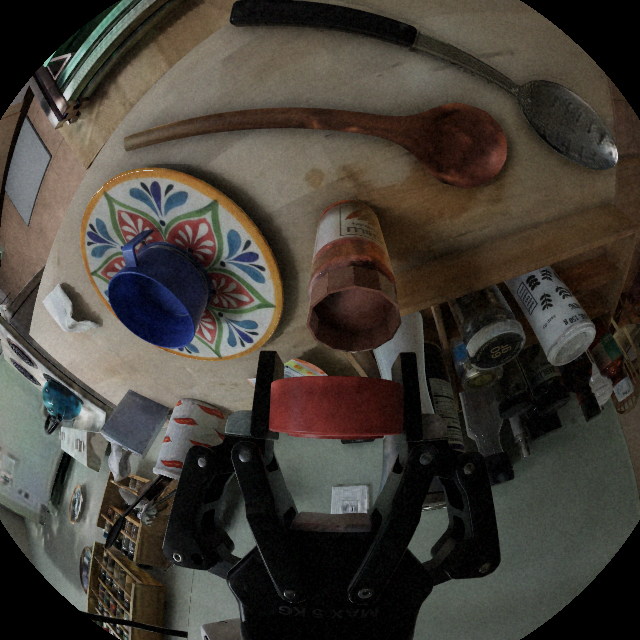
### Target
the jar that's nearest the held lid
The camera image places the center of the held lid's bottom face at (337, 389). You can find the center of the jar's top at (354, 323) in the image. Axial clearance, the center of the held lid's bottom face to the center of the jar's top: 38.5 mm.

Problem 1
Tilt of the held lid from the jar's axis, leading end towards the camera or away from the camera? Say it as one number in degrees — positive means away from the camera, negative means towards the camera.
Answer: -20
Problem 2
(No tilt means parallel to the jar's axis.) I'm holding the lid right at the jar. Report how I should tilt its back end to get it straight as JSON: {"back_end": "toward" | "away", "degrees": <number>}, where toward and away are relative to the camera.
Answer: {"back_end": "toward", "degrees": 20}
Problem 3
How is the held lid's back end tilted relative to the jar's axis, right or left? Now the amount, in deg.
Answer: 1 deg left
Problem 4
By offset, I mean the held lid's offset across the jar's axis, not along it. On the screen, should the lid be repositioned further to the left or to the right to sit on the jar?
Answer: It should be repositioned further to the right.
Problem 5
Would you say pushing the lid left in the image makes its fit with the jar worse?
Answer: Yes
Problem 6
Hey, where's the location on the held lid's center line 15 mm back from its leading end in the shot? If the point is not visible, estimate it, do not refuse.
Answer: (336, 424)
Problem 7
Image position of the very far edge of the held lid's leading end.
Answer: (339, 397)
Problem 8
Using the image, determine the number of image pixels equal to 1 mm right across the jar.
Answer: 1.9
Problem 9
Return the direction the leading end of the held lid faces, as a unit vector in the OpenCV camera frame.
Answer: [0.04, -0.91, 0.41]
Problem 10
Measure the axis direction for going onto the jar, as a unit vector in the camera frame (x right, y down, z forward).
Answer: [0.06, -0.71, 0.70]
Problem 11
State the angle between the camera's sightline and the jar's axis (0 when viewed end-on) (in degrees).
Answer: 46
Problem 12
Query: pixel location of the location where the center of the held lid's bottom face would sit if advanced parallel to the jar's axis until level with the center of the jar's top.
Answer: (338, 323)
